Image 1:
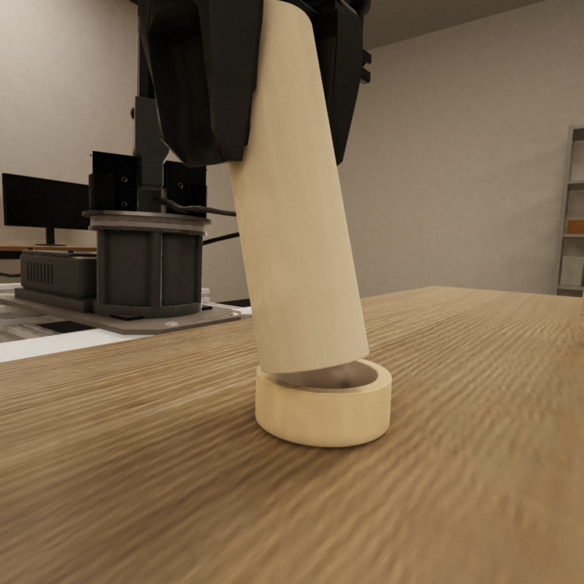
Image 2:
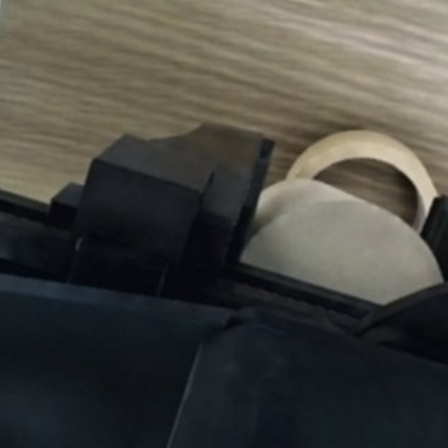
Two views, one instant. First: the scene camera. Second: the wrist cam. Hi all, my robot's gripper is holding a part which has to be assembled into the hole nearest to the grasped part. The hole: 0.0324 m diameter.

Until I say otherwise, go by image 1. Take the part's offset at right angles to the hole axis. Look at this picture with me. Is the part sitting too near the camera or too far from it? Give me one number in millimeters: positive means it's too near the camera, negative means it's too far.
+15 mm

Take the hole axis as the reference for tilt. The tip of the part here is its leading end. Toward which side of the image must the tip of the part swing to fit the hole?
Left

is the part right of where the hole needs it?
no

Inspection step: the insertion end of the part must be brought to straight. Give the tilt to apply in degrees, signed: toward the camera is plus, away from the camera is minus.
-7.9°
